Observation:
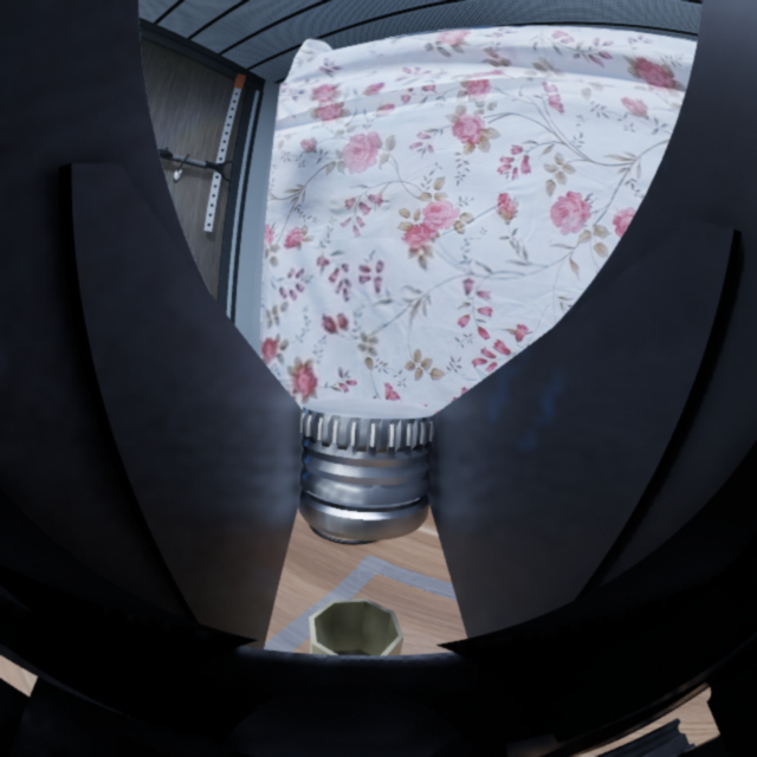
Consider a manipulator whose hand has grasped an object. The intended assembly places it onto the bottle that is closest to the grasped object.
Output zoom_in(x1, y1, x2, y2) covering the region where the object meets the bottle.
zoom_in(190, 377, 570, 757)
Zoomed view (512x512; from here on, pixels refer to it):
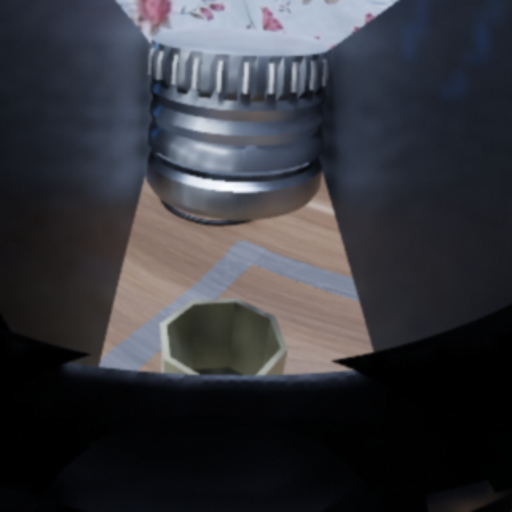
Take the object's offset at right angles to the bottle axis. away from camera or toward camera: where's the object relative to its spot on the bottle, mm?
away from camera, 7 mm
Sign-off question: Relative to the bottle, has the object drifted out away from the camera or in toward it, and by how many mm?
Out away from the camera, 7 mm
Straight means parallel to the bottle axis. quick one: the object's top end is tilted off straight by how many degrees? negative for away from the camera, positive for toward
-7°
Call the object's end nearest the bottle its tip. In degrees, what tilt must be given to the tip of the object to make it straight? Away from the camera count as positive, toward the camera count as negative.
+7°
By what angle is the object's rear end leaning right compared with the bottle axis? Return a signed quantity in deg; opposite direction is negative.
-1
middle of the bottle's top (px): (222, 338)
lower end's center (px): (233, 184)
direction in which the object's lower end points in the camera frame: [-0.06, 1.00, 0.05]
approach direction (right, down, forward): [-0.08, 0.98, 0.17]
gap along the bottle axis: 36 mm
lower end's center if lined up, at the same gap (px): (232, 203)
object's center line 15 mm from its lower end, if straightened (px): (238, 113)
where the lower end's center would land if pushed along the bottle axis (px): (223, 315)
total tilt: 7°
